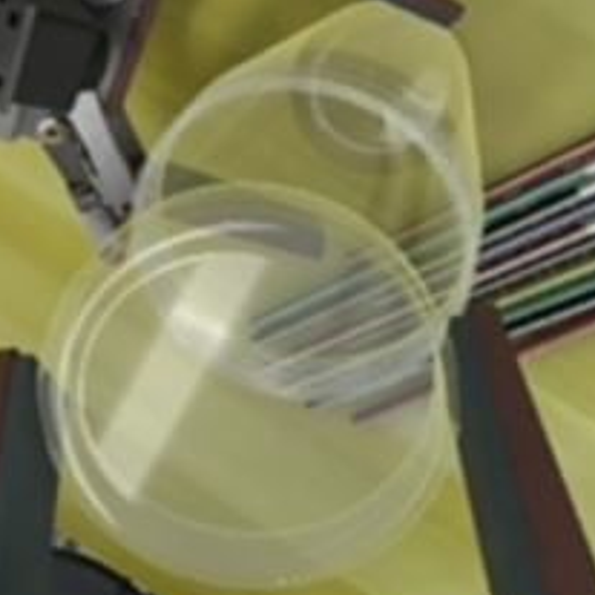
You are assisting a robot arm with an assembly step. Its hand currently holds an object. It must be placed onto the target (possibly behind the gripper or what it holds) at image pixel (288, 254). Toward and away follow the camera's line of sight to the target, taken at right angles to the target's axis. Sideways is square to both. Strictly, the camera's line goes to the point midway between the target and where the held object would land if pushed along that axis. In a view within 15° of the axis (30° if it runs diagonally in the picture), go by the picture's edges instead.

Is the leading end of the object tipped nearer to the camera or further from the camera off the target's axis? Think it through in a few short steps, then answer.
Leading end at (247, 372)
10 mm back along its center line: (243, 397)
If it were straight, that would be at (232, 403)
The difference has a component of 9.5 px nearer to the camera
At about 4.6 px/mm, that's 9.5 / 4.6 = 2.1 mm
Its back end leans asin(2.1 / 10) = 12° that way, so its leading end points further from the camera
Final answer: further
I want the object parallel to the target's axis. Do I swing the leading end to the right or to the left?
right
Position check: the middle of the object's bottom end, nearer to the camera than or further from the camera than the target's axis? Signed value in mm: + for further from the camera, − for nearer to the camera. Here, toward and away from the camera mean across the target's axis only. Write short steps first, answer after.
Leading end at (247, 372), target at (288, 254)
Gap along the axis ≈ 11.7 mm
Pushed straight on, it lands at (262, 340)
Its miss has a component of 87.9 px further from the camera
Scale that way ≈ 4.43 px/mm
Offset = 87.9 / 4.43 = 19.8 mm
Final answer: +19.8
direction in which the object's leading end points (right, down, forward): [0.10, -0.23, 0.97]
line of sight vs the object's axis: 26 deg
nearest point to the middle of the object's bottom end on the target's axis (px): (274, 281)
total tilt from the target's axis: 14 deg
